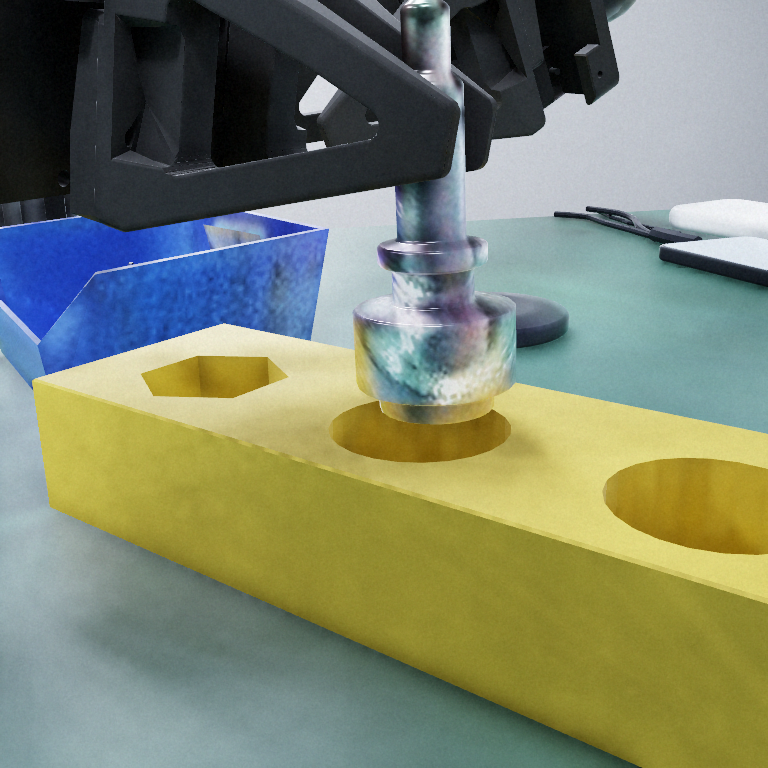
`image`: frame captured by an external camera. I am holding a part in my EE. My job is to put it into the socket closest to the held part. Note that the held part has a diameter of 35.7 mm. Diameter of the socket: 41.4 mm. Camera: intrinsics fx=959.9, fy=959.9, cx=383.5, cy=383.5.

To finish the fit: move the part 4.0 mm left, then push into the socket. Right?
Yes. It's already straight, so go ahead.
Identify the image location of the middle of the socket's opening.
x=419, y=426
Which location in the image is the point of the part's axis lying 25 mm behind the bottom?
x=433, y=298
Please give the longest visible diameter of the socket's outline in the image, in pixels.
183
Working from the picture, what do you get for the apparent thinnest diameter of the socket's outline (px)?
66
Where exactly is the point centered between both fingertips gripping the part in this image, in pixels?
x=473, y=139
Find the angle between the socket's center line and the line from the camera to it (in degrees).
69.0
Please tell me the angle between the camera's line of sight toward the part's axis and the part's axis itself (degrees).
71.4
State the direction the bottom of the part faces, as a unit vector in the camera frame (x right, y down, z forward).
[0.05, 0.95, 0.29]
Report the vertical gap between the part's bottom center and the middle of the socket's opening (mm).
5.0
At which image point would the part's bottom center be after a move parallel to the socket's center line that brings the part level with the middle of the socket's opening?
x=437, y=426
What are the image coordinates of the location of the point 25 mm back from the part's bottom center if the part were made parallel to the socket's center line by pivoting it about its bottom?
x=437, y=298
